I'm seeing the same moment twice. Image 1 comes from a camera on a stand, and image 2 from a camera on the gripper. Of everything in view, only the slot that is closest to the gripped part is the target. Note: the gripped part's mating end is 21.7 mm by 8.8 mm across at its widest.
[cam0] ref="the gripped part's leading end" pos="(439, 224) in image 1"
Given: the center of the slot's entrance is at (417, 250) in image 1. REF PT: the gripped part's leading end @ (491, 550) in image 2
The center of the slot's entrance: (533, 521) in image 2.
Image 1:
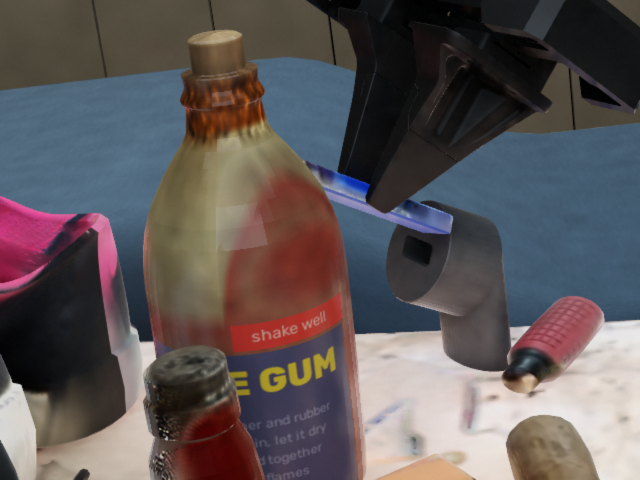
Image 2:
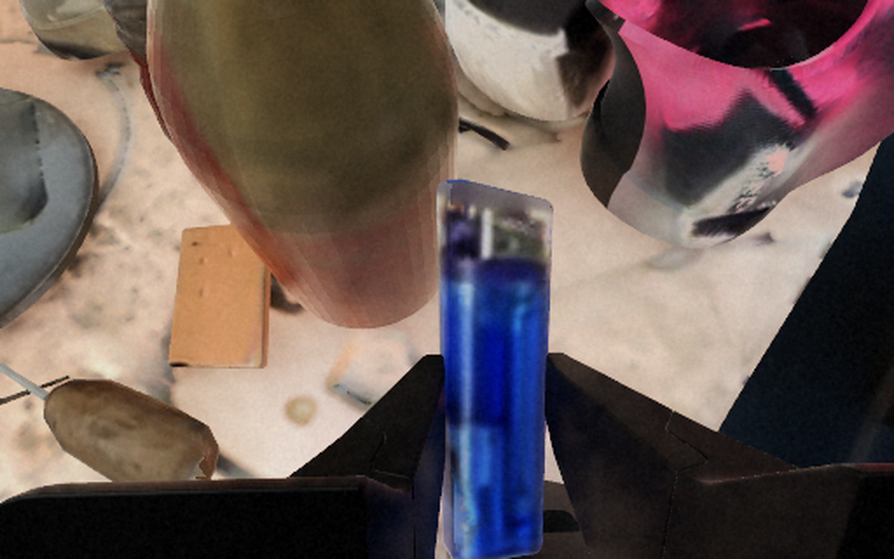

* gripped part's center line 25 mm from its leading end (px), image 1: (392, 207)
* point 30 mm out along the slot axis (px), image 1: (360, 234)
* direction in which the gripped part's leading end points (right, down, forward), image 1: [0.81, 0.28, 0.52]
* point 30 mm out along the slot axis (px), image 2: (534, 407)
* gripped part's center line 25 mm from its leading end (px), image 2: (492, 446)
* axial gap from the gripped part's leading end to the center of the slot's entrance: 2.1 mm
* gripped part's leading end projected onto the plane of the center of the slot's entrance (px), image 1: (443, 225)

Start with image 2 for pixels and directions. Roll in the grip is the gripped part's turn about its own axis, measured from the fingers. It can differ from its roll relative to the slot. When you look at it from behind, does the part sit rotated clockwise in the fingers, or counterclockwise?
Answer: counterclockwise

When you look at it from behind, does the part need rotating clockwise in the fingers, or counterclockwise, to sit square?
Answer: clockwise

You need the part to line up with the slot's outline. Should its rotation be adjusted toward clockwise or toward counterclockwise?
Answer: It should be adjusted toward clockwise.

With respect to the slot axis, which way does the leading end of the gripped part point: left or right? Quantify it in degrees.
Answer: left, 0.8°

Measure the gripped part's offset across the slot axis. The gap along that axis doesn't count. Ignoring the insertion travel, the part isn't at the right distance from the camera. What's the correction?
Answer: Move it farther from the camera.

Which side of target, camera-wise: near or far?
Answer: Near.
